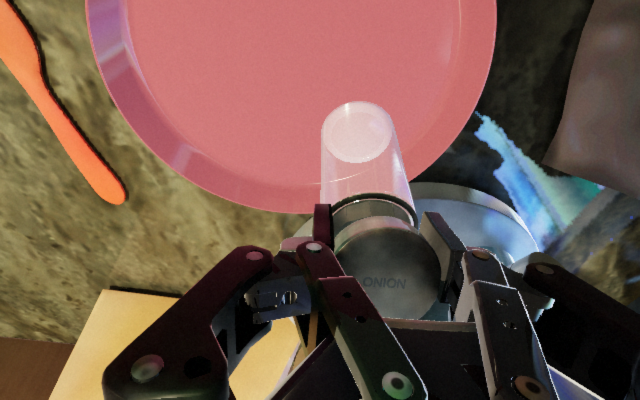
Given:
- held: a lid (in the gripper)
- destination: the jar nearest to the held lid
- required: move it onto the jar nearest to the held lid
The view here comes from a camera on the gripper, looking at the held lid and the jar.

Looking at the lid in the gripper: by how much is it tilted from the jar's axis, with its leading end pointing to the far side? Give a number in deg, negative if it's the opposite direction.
26

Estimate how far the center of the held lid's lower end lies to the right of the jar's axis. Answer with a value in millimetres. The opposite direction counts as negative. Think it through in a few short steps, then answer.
Leading end at [378, 267], jar at [370, 247]
Gap along the axis ≈ 10.7 mm
Pushed straight on, it lands at [375, 246]
Its miss has a component of 4.6 px right
Scale that way ≈ 2.39 px/mm
Offset = 4.6 / 2.39 = 1.9 mm
=> 1.9

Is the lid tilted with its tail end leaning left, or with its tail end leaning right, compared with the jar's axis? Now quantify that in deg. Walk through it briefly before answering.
Leading end at [378, 267]
10 mm back along its center line: [382, 278]
If it were straight, that would be at [380, 288]
The difference has a component of 2.9 px right
At about 2.66 px/mm, that's 2.9 / 2.66 = 1.1 mm
Its tail end leans asin(1.1 / 10) = 6° that way, so its leading end points left
=> right, 6°

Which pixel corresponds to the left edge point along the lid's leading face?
[324, 275]

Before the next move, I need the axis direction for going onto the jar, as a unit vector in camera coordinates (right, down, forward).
[0.00, -0.68, 0.73]

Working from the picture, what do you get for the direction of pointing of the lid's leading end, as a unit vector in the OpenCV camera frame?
[-0.03, -0.27, 0.96]

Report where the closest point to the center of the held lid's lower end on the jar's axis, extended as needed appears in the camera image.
[373, 267]
